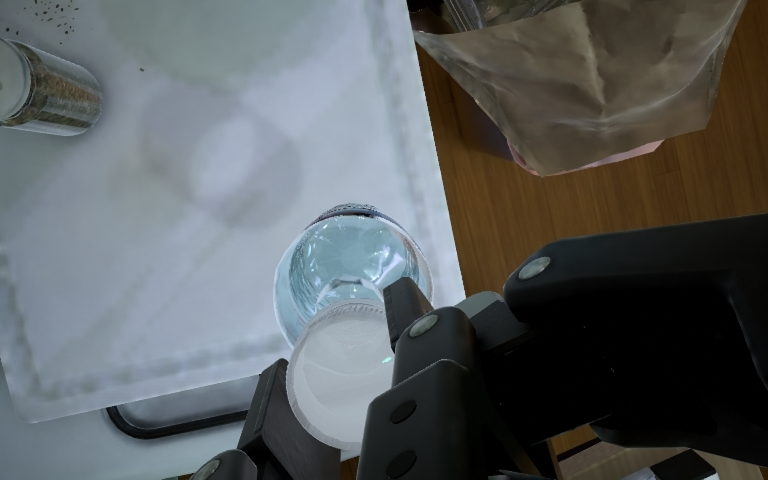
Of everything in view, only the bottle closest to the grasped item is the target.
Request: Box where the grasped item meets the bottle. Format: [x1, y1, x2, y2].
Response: [210, 160, 530, 480]
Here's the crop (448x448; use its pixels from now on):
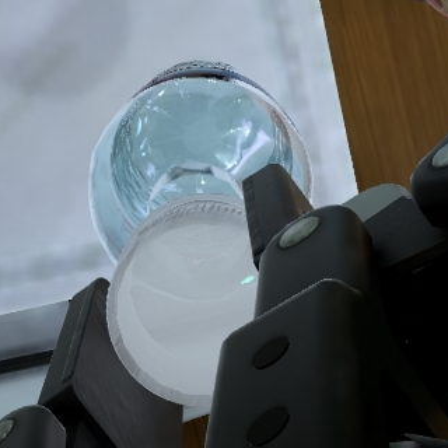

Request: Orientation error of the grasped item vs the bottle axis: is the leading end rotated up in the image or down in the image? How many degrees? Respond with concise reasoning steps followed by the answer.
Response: Leading end at [209, 285]
10 mm back along its center line: [205, 304]
If it were straight, that would be at [209, 305]
The difference has a component of 1.4 px up in the image
At about 6.96 px/mm, that's 1.4 / 6.96 = 0.2 mm
Its rear end leans asin(0.2 / 10) = 1° that way, so its leading end points down in the image
Answer: Down, 1 degree

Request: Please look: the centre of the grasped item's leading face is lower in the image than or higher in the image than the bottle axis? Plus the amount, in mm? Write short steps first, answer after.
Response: Leading end at [209, 285], bottle at [197, 225]
Gap along the axis ≈ 71.9 mm
Pushed straight on, it lands at [209, 196]
Its miss has a component of 28.9 px up in the image
Scale that way ≈ 4.33 px/mm
Offset = 28.9 / 4.33 = 6.7 mm
Answer: Higher, 6.7 mm

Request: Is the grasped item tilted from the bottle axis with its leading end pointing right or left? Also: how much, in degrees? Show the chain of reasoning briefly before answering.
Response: Leading end at [209, 285]
10 mm back along its center line: [205, 304]
If it were straight, that would be at [209, 305]
The difference has a component of 4.3 px left
At about 7.14 px/mm, that's 4.3 / 7.14 = 0.6 mm
Its rear end leans asin(0.6 / 10) = 3° that way, so its leading end points right
Answer: Right, 3 degrees
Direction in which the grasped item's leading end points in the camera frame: [0.02, -0.08, 1.00]
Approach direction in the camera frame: [-0.04, -0.10, 0.99]
